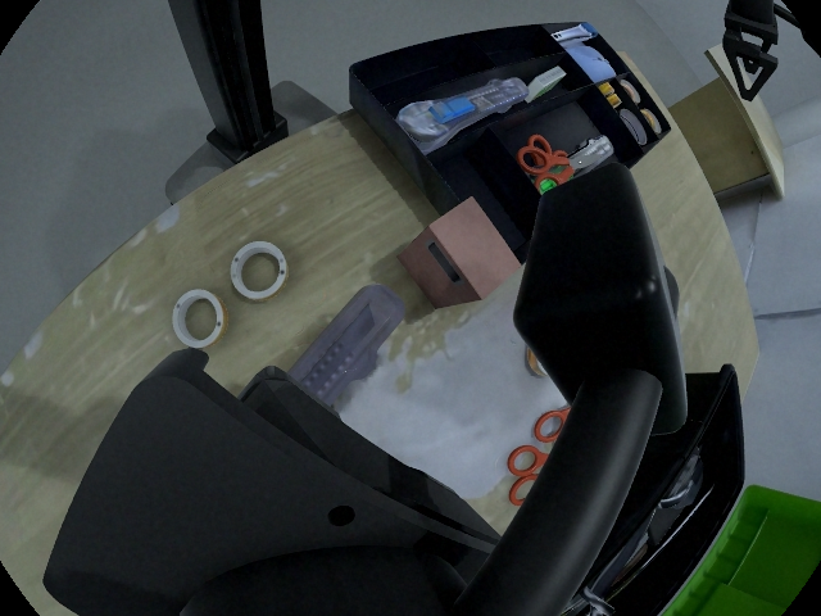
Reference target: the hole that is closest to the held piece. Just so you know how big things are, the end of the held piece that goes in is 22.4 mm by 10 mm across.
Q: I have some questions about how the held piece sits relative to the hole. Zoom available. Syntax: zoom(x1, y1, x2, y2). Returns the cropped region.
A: zoom(240, 120, 500, 380)
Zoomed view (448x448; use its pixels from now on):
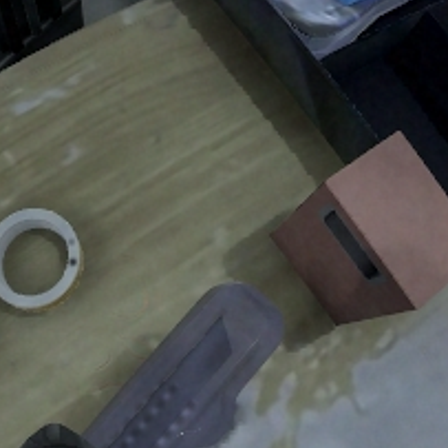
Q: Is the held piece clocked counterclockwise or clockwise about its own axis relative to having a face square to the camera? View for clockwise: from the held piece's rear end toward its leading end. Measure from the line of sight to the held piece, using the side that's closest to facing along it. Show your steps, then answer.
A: Across its leading end, its midline runs from (242, 278) to (278, 316)
Square to the camera, that would run from (240, 279) to (281, 315)
So it's rolled about 20° clockwise
So: clockwise
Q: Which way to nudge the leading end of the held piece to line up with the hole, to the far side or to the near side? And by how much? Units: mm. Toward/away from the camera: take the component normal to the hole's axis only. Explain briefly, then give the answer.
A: Leading end at (261, 297), hole at (351, 246)
Gap along the axis ≈ 32.5 mm
Pushed straight in, it lands at (350, 229)
Its miss has a component of 9.9 px to the near side
Scale that way ≈ 1.45 px/mm
Offset = 9.9 / 1.45 = 6.8 mm
So: far side, 6.8 mm
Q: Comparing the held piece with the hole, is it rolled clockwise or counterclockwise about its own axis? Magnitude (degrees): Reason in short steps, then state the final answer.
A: Across its leading end, its midline runs from (242, 278) to (278, 316)
Matched to the hole, that would run from (240, 279) to (281, 316)
So it's rolled about 15° clockwise
So: clockwise, 15 deg
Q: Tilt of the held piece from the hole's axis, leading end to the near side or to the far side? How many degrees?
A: 0 deg
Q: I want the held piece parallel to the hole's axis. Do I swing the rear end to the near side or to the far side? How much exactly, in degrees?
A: 0 deg
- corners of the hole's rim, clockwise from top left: (321, 218), (333, 209), (381, 275), (367, 280)
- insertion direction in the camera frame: [0.76, -0.60, 0.25]
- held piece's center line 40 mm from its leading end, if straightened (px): (139, 392)
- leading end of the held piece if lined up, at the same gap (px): (265, 312)
